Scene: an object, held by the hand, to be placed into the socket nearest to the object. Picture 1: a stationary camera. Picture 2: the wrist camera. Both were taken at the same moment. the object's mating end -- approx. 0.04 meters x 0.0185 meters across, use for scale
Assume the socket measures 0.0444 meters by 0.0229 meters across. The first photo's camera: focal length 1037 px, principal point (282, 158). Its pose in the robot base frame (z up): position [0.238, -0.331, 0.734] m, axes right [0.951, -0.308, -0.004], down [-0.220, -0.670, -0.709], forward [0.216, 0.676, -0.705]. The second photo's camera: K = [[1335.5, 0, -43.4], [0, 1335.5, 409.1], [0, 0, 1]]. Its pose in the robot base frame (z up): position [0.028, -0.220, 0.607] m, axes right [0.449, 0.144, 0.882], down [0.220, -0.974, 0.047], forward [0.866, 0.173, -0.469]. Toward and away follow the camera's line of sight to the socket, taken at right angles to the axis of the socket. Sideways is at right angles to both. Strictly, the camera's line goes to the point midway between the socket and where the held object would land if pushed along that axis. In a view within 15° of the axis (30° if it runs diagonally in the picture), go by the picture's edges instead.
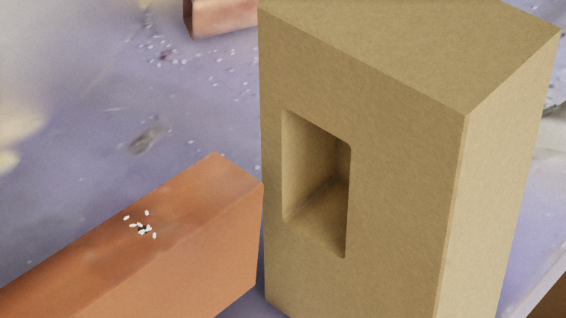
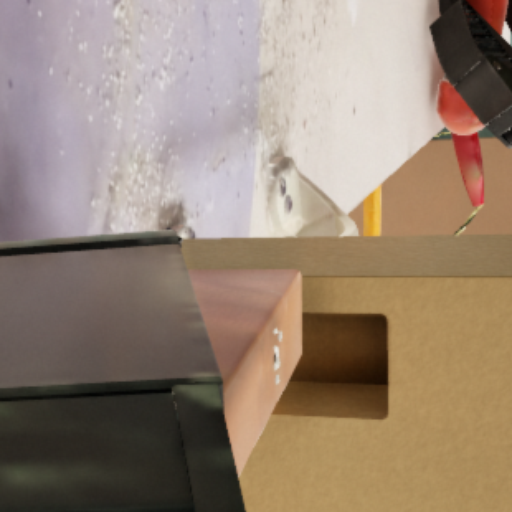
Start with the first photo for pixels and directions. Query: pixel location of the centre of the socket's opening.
(314, 185)

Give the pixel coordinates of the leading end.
(234, 220)

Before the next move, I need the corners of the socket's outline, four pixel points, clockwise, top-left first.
(281, 105), (351, 145), (344, 260), (282, 220)

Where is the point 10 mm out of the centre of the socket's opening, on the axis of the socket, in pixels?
(289, 206)

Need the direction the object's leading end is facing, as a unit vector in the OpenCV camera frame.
[0.66, -0.46, 0.60]

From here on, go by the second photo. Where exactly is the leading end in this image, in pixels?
(201, 314)

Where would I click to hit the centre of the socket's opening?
(280, 364)

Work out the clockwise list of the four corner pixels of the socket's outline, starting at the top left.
(177, 311), (387, 313), (388, 420), (184, 410)

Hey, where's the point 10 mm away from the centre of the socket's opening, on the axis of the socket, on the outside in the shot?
(268, 378)

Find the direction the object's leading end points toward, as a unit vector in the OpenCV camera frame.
[0.37, -0.31, 0.88]

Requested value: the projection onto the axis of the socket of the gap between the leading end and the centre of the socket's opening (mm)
15.6

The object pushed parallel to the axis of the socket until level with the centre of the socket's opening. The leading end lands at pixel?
(224, 295)

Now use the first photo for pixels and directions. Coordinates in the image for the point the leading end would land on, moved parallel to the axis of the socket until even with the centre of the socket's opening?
(272, 189)

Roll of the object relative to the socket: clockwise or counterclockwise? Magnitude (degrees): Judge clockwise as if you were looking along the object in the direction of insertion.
1° clockwise

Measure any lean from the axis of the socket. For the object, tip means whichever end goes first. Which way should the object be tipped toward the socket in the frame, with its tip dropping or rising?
rising

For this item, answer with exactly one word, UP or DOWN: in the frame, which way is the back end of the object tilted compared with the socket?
UP

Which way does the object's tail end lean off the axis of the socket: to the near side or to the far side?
near side

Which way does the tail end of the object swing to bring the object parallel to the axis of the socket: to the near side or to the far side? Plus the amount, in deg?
5° to the far side

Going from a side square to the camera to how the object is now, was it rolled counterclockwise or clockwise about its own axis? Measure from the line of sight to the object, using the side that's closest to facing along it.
counterclockwise

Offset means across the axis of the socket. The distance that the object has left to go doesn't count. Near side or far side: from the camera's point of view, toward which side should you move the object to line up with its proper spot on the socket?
Near side

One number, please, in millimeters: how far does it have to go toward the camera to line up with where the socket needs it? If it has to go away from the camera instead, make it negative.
+17.8 mm

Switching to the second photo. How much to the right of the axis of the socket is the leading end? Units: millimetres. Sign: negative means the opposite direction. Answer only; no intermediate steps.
-13.4

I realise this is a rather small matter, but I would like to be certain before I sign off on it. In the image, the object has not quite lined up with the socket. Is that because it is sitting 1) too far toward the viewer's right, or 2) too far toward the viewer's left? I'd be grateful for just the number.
2
